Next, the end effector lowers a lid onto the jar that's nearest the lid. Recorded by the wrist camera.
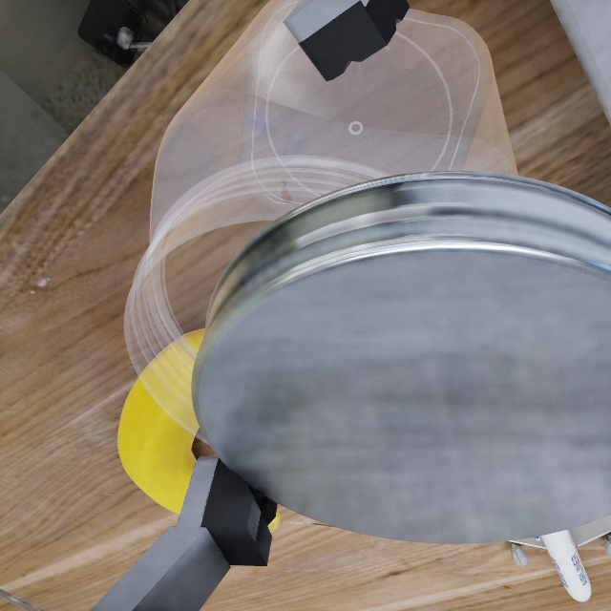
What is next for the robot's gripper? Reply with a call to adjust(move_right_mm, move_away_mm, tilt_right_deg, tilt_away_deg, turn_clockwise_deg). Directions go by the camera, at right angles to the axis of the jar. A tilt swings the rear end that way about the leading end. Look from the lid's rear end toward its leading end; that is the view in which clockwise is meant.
adjust(-25.5, 12.5, -3, -5, 0)
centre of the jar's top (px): [298, 371]
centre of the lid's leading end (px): [430, 367]
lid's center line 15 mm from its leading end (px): [433, 436]
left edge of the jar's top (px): [123, 347]
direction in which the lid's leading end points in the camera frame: [0.12, -0.70, 0.71]
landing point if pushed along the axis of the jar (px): [430, 344]
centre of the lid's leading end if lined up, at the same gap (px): [293, 393]
